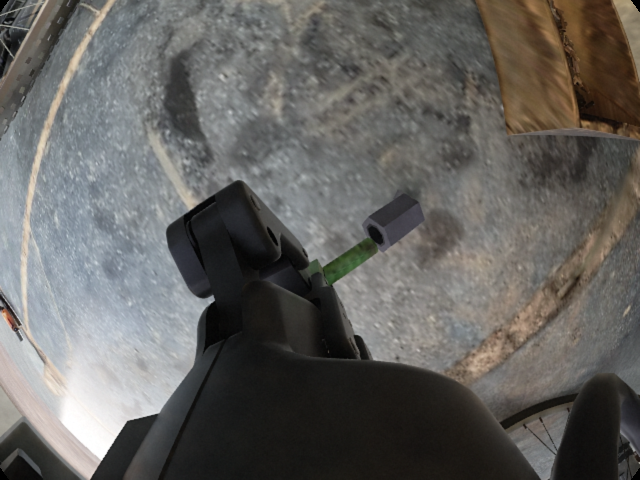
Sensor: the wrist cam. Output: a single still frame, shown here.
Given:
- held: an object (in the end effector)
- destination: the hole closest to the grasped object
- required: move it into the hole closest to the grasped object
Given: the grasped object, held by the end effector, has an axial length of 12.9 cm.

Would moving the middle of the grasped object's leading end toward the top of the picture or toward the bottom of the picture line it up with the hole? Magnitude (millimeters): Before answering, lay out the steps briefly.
Leading end at (373, 244), hole at (375, 235)
Gap along the axis ≈ 5.6 mm
Pushed straight in, it lands at (379, 240)
Its miss has a component of 6.1 px toward the bottom of the picture
Scale that way ≈ 1.48 px/mm
Offset = 6.1 / 1.48 = 4.1 mm
Final answer: 4.1 mm up
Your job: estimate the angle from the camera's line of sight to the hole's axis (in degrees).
61
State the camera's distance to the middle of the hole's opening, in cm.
18.4 cm
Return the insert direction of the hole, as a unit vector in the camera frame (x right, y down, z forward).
[0.80, -0.51, 0.32]
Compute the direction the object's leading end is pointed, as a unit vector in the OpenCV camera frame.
[0.82, -0.52, 0.24]
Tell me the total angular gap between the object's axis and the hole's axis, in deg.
5
